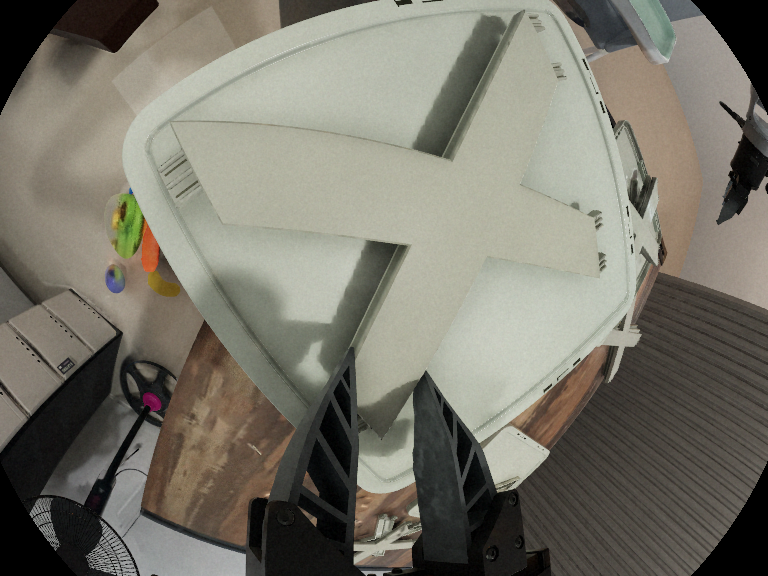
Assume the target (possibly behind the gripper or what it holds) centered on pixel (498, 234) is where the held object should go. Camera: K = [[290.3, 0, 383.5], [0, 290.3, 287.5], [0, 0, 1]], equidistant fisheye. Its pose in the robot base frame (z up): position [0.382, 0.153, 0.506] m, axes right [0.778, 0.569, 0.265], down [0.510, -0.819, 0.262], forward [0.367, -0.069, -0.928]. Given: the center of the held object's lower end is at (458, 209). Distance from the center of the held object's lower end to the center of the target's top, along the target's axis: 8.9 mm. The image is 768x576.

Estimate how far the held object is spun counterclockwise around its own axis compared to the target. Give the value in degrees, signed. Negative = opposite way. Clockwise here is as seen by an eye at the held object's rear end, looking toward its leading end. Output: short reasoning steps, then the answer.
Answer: Across its leading end, its midline runs from (375, 33) to (502, 346)
Matched to the target, that would run from (376, 33) to (502, 347)
So it's rolled about 0°
Answer: 0

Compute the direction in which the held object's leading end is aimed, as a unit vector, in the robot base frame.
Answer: [-0.06, 0.02, -1.00]

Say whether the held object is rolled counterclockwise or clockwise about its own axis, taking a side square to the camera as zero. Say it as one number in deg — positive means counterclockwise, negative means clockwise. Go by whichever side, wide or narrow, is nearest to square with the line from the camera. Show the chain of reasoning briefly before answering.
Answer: Across its leading end, its midline runs from (375, 33) to (502, 346)
Square to the camera, that would run from (469, 39) to (432, 376)
So it's rolled about 31° counterclockwise
Answer: 31

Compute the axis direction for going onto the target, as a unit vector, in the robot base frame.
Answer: [0.00, 0.00, -1.00]

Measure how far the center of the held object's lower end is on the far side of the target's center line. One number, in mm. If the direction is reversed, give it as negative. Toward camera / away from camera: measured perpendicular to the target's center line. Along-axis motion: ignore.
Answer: -27.8

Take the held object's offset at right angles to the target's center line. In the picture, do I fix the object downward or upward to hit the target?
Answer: Fix it downward in the picture.

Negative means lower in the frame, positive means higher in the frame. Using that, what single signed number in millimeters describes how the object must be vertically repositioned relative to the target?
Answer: -8.4 mm

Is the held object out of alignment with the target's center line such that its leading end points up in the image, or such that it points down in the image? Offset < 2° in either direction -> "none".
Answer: Up

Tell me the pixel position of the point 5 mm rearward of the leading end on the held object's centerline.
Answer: (465, 210)

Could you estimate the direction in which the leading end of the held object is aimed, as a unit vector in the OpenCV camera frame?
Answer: [-0.30, -0.31, 0.90]

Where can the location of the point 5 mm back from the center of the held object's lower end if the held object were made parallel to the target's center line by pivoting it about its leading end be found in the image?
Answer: (465, 209)

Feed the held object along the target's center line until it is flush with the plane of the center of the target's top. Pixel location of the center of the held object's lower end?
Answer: (447, 208)

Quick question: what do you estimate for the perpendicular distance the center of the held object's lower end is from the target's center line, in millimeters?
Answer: 29.1 mm
